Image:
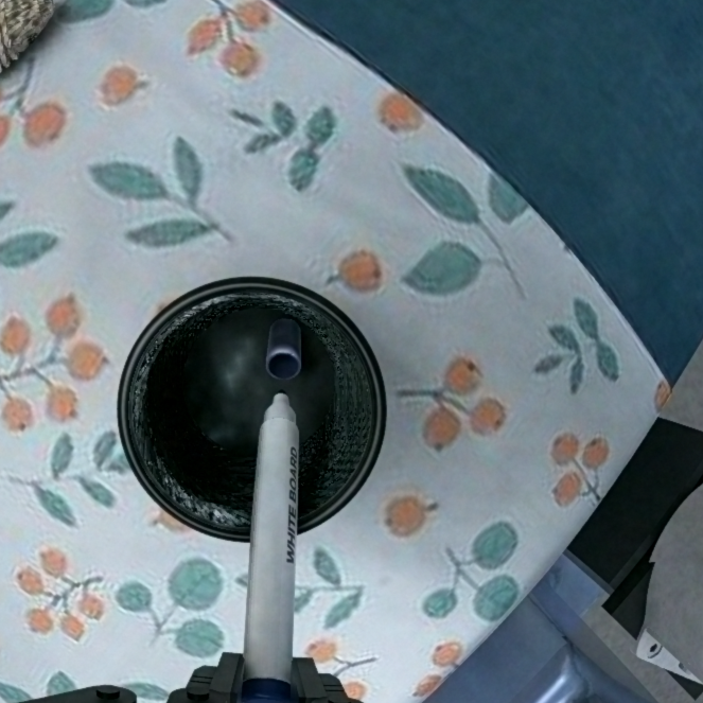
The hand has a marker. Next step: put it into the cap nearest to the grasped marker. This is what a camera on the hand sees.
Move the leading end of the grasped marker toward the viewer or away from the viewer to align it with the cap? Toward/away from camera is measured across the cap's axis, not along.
toward
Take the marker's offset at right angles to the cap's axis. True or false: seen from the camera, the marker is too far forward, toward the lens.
False
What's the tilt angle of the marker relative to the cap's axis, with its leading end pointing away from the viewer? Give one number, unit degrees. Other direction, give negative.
0
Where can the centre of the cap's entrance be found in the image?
[283, 366]
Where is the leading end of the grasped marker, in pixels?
[281, 390]
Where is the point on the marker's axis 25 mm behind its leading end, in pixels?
[279, 430]
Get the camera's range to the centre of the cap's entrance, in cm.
23.1 cm
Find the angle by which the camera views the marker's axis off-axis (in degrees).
39
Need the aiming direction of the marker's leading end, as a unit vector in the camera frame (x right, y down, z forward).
[0.02, -0.72, 0.69]
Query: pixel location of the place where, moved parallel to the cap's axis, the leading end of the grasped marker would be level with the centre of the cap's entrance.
[282, 369]
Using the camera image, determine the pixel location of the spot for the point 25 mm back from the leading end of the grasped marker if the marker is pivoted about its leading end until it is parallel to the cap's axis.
[279, 430]
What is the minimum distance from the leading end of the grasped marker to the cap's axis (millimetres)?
1.8
